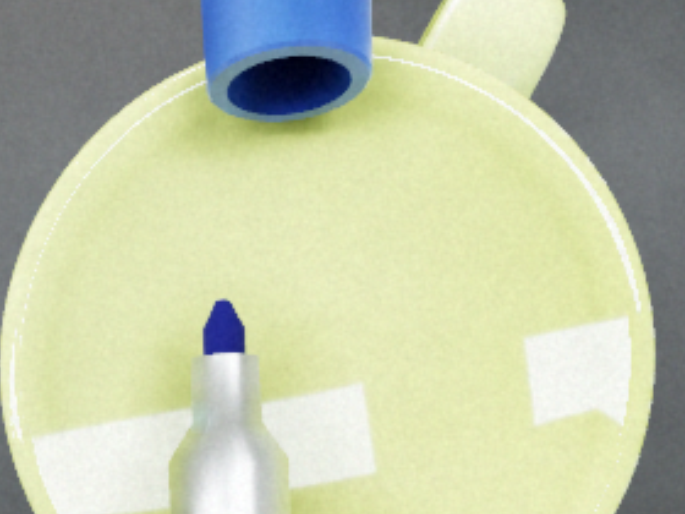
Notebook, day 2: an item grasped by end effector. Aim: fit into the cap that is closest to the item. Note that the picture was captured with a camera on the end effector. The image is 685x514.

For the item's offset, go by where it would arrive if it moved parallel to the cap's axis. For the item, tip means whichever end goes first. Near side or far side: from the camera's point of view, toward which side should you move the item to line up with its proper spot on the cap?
Far side
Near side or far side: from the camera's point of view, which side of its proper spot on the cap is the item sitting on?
Near side
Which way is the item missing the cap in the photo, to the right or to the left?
It's missing it to the left.
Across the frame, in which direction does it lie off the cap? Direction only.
left
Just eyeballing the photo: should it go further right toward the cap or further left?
It should go further right.
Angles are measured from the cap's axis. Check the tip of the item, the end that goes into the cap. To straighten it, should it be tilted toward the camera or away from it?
Toward the camera
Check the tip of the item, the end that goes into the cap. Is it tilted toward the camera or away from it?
Away from it
